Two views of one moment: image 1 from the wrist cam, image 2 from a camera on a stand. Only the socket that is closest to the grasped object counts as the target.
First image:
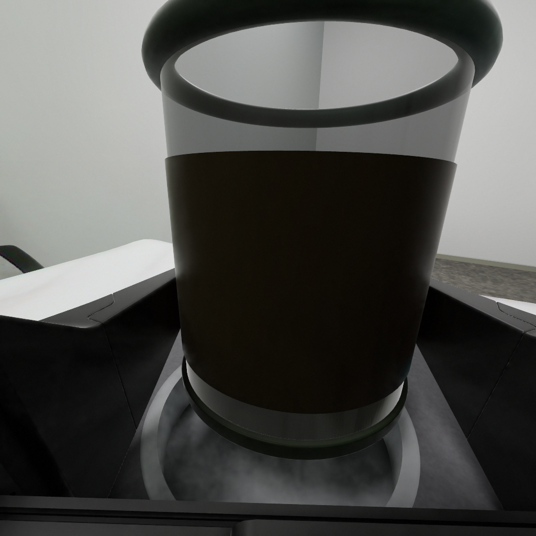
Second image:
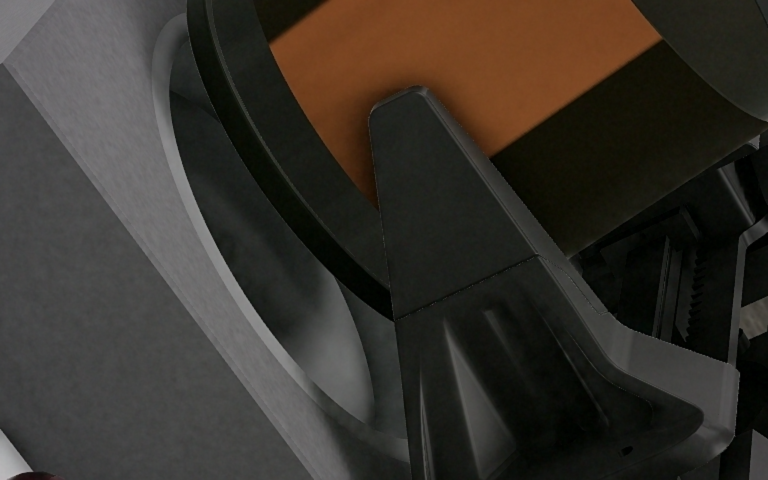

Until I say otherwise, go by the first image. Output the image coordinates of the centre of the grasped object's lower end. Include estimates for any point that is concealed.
(290, 361)
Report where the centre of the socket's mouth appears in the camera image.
(278, 403)
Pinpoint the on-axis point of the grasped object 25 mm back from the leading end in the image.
(294, 304)
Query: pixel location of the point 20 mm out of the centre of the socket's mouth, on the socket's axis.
(279, 361)
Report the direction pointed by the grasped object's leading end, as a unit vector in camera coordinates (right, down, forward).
[-0.03, 0.96, 0.29]
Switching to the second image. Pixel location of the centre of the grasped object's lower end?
(334, 150)
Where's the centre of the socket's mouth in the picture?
(314, 234)
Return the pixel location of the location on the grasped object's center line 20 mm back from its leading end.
(417, 90)
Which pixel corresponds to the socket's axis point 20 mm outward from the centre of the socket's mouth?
(400, 181)
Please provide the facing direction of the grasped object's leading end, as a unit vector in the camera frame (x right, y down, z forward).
[-0.77, 0.54, 0.36]
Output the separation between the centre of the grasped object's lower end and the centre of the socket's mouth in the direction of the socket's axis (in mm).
11.4 mm
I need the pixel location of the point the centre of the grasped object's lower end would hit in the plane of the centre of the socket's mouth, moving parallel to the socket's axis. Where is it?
(286, 179)
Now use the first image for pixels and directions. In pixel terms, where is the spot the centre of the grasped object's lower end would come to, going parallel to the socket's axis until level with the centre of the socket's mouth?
(289, 383)
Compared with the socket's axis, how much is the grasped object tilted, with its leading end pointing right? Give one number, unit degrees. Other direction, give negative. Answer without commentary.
0
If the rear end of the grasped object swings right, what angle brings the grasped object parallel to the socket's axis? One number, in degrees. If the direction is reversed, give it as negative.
0
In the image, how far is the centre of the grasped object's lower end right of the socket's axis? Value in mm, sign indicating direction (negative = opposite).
4.3
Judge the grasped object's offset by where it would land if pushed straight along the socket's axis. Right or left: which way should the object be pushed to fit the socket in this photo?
It should be pushed to the left.
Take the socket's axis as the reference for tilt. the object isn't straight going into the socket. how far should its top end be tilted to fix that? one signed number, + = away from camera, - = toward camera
-4°
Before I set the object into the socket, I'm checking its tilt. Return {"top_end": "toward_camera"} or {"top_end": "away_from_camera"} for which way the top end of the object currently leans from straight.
{"top_end": "away_from_camera"}
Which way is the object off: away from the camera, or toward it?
away
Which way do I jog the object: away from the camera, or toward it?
toward
